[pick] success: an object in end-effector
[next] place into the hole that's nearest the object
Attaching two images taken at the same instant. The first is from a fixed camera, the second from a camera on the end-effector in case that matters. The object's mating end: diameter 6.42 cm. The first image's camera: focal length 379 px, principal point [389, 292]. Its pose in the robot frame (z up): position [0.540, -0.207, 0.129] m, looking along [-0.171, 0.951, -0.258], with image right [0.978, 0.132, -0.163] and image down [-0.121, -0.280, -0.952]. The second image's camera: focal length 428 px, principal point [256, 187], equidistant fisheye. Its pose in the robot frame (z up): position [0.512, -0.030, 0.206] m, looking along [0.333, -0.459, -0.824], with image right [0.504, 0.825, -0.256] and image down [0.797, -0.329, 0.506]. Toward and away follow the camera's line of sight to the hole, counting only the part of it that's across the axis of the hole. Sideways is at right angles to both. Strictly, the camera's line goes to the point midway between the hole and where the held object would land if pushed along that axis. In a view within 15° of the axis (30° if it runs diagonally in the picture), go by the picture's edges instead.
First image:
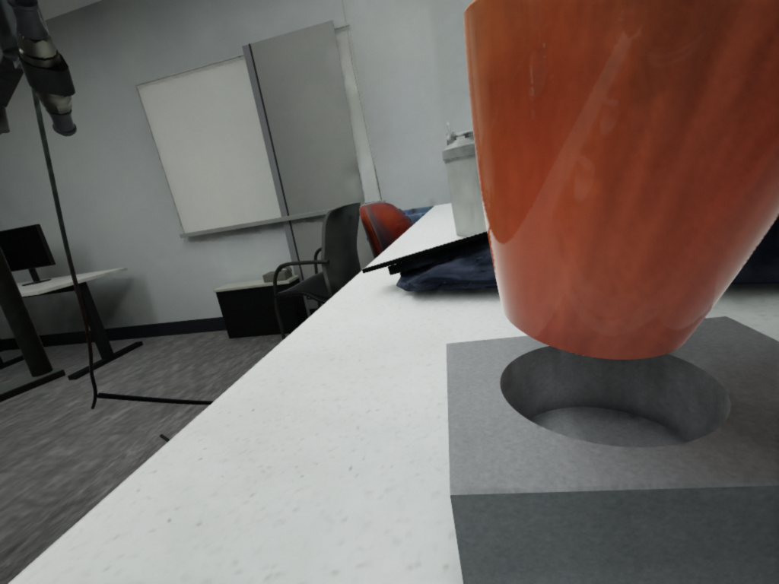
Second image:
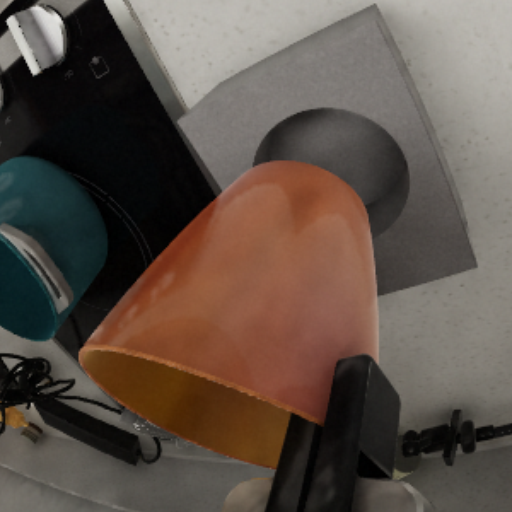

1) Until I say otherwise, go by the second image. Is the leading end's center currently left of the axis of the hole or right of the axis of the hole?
left
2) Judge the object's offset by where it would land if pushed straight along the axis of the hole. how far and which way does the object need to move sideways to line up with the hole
8.2 mm right
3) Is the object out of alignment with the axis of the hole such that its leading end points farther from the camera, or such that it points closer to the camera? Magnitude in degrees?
12 deg closer
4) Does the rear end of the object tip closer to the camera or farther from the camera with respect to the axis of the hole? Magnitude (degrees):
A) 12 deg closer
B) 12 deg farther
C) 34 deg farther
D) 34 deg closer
B
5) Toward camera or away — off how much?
0.6 mm toward the camera.
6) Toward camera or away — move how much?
0.6 mm away from the camera.
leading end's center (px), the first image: [586, 313]
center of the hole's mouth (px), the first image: [600, 382]
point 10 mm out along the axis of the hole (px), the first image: [600, 355]
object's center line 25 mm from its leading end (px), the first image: [601, 235]
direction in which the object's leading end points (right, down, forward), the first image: [0.05, 0.90, 0.43]
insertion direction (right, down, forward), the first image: [0.16, 0.95, 0.26]
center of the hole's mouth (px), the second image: [329, 183]
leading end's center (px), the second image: [299, 214]
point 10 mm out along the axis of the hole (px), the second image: [326, 196]
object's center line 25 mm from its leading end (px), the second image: [278, 269]
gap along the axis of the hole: 27.5 mm
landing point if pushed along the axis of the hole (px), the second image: [310, 177]
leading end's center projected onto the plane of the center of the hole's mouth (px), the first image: [588, 392]
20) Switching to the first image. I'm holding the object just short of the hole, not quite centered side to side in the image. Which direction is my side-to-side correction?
Rightward.
